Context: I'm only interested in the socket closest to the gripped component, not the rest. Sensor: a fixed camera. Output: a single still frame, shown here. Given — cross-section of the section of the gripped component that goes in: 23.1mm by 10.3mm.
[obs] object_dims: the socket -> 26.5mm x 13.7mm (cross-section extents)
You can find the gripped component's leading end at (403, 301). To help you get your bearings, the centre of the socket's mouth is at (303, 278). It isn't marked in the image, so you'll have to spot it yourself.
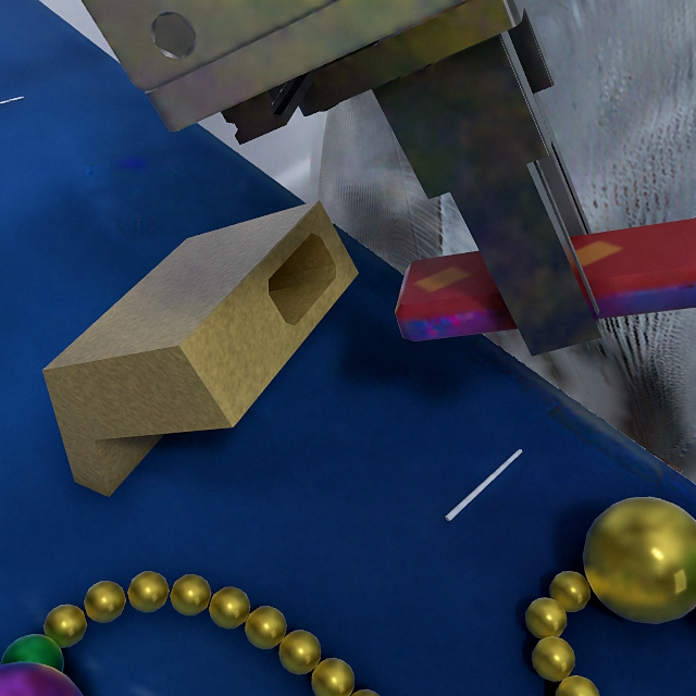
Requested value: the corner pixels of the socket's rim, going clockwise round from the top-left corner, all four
(315, 228), (340, 272), (290, 331), (263, 284)
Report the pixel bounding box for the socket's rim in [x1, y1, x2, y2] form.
[263, 228, 340, 331]
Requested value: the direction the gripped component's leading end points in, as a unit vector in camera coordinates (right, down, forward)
[-0.94, 0.11, 0.32]
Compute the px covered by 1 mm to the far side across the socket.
2.6
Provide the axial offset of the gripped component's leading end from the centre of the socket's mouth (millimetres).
26 mm
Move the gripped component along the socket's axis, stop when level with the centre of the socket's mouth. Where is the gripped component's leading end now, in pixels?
(320, 316)
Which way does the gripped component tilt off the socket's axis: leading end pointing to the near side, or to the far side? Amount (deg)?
near side, 20°
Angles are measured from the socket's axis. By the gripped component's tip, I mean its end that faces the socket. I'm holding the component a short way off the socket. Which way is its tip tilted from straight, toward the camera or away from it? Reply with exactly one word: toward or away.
toward
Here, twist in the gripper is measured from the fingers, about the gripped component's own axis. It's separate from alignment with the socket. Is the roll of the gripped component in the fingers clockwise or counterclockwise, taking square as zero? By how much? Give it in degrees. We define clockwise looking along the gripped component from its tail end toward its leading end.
counterclockwise, 1°
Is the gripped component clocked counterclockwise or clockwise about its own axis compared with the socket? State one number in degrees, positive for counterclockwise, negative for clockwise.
3
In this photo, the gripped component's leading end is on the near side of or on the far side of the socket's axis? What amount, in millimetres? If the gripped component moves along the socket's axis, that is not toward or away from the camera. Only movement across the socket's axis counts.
far side, 4 mm
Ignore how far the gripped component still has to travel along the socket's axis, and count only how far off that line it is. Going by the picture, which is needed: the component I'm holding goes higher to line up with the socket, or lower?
higher
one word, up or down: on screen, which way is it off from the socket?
down
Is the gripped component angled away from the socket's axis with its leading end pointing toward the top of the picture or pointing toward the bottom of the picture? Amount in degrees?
up, 3°
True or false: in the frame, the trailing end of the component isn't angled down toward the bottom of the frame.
False
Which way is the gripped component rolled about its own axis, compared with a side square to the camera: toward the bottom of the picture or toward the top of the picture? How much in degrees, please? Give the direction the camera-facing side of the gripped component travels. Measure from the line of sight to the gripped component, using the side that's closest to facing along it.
down, 32°
